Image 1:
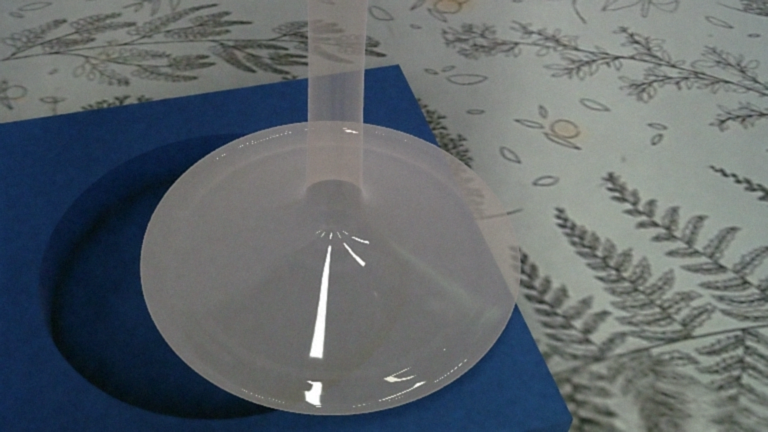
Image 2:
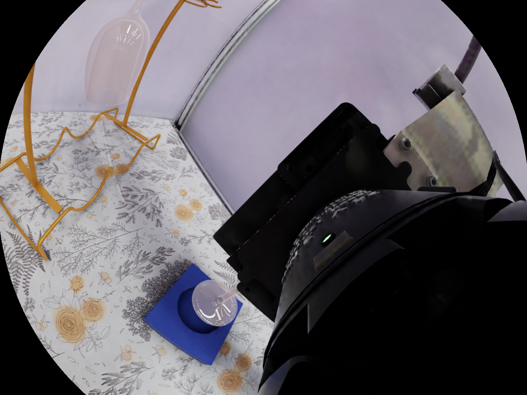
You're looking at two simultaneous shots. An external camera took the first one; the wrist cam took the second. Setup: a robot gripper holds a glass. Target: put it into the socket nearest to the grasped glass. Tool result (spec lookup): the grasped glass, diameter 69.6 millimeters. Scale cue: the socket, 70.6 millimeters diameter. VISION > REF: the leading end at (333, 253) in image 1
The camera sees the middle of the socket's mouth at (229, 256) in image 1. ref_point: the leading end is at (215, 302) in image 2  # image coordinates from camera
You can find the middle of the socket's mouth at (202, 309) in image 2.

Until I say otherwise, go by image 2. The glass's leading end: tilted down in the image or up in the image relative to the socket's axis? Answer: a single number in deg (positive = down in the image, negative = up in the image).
0

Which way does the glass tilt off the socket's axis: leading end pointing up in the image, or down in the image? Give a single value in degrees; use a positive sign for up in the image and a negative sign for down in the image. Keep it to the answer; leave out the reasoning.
0

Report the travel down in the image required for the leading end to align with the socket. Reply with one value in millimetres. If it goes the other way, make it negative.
+13.7

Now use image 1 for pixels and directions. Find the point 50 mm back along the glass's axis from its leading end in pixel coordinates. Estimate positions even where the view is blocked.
(336, 31)

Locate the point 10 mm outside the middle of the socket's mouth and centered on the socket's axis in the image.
(225, 222)

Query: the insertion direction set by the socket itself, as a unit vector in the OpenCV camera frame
[-0.05, 0.67, 0.74]

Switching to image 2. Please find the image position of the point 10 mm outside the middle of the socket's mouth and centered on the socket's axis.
(205, 307)

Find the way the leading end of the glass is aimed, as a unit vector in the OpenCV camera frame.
[-0.61, 0.64, 0.46]

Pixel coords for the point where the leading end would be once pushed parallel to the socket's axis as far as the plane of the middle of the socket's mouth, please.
(213, 303)

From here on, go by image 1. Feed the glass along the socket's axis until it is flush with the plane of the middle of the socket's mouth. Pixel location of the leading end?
(332, 273)
